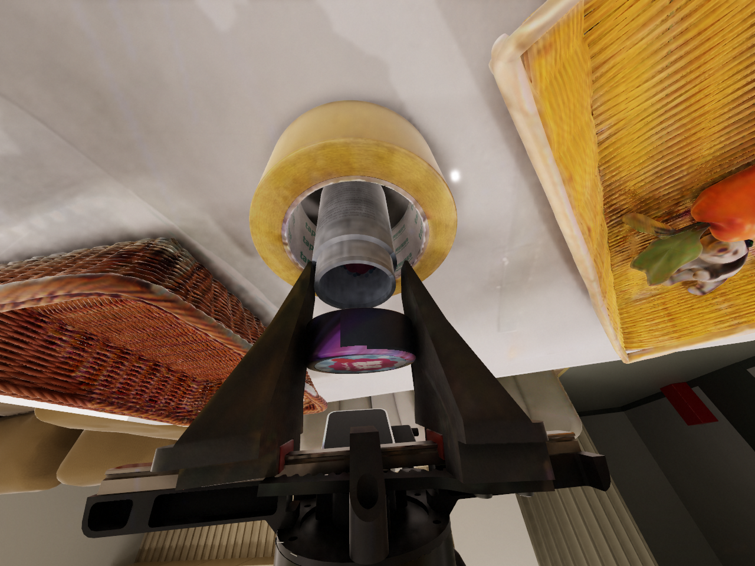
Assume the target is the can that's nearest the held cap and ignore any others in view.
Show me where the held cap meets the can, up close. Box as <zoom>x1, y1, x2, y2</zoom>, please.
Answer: <zoom>250, 210, 440, 400</zoom>
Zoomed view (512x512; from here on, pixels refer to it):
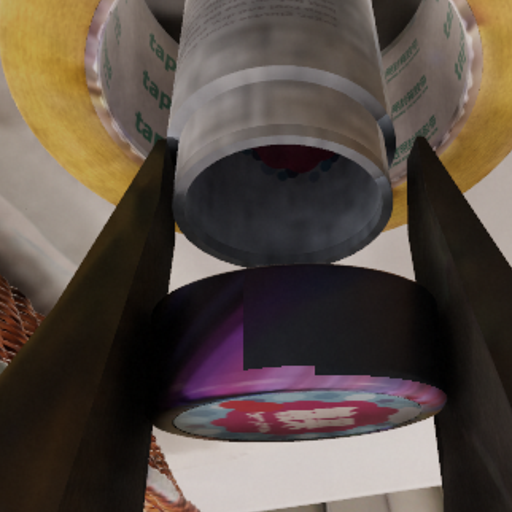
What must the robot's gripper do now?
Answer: Swing the held cap's rear end 10° toward the camera, pivoting on its leading end. Move the held cap 1.6 mm left and 8.4 mm toward the camera. Then push it straight on.
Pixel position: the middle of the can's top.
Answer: (284, 212)
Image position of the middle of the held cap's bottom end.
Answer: (296, 317)
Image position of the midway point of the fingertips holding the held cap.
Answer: (293, 145)
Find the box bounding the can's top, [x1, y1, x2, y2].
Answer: [172, 135, 393, 271]
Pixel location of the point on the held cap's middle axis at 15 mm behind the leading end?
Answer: (299, 405)
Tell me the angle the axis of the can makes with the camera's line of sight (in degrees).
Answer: 52°
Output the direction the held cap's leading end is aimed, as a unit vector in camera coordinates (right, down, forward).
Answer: [-0.06, -0.87, 0.48]
